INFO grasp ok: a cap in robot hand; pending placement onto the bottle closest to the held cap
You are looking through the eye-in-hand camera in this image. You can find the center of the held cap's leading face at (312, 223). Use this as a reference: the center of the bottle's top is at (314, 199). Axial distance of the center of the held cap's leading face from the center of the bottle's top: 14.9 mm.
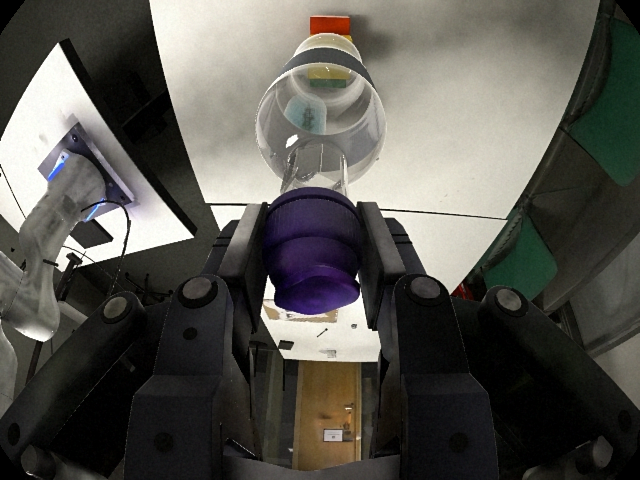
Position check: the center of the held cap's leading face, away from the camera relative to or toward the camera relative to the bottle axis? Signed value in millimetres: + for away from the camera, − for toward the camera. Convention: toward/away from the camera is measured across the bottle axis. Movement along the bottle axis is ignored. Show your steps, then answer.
Leading end at (312, 223), bottle at (314, 199)
Gap along the axis ≈ 14.9 mm
Pushed straight on, it lands at (314, 193)
Its miss has a component of 5.2 px toward the camera
Scale that way ≈ 1.95 px/mm
Offset = 5.2 / 1.95 = 2.7 mm
Answer: -2.7
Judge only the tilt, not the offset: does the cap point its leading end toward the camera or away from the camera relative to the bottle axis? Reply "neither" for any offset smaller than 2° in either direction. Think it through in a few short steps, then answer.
Leading end at (312, 223)
20 mm back along its center line: (312, 273)
If it were straight, that would be at (308, 274)
The difference has a component of 0.5 px toward the camera
At about 1.77 px/mm, that's 0.5 / 1.77 = 0.3 mm
Its back end leans asin(0.3 / 20) = 1° that way, so its leading end points away from the camera
Answer: neither
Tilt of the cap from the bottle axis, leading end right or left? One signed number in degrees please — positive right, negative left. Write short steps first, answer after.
Leading end at (312, 223)
20 mm back along its center line: (312, 273)
If it were straight, that would be at (308, 274)
The difference has a component of 4.7 px right
At about 3.44 px/mm, that's 4.7 / 3.44 = 1.4 mm
Its back end leans asin(1.4 / 20) = 4° that way, so its leading end points left
Answer: -4
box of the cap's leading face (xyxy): [265, 185, 359, 251]
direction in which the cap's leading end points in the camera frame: [-0.03, -0.78, 0.63]
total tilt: 4°
